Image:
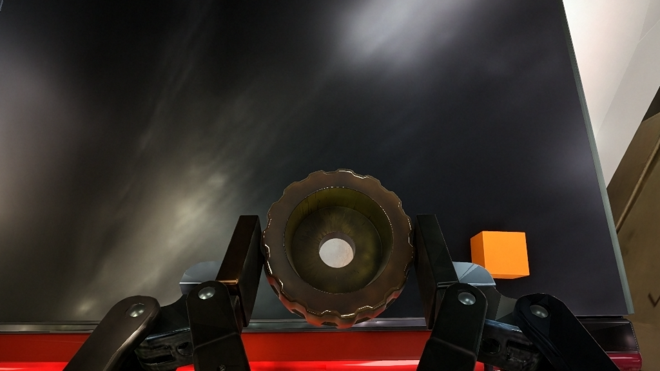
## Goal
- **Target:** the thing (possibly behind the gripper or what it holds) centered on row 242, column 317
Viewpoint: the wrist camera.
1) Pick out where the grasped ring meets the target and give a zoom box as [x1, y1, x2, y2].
[220, 150, 420, 350]
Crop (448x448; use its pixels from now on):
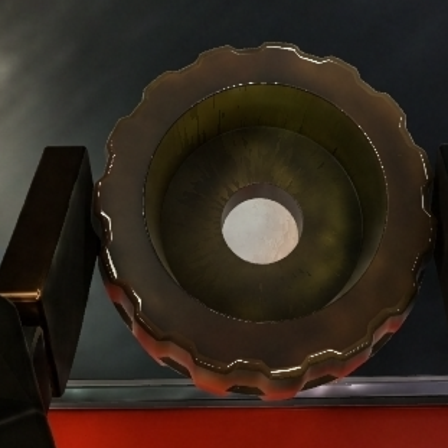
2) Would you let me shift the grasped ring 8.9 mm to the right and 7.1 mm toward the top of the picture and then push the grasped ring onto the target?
No. That move goes the wrong way. Tilt the grasped ring's upper end 5.3 degrees toward the bottom of the picture, pivoting on its bottom. Move the grasped ring 8.9 mm to the left and 7.1 mm toward the top of the picture. Then guide it straight on.
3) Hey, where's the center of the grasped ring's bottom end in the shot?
[259, 236]
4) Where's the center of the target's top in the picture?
[217, 208]
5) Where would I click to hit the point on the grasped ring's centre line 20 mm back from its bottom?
[263, 213]
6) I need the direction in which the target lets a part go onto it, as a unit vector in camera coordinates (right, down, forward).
[0.01, 0.29, 0.96]
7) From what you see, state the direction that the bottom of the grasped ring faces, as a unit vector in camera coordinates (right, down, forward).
[-0.02, 0.38, 0.93]
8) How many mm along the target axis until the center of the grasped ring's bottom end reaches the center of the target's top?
Unclear when looking along the axis: probably 0 to 14 mm. A side view would help.
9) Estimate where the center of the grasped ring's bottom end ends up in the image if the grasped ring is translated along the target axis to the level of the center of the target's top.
[259, 241]
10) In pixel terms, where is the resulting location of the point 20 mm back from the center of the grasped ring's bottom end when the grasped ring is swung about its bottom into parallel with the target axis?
[260, 223]
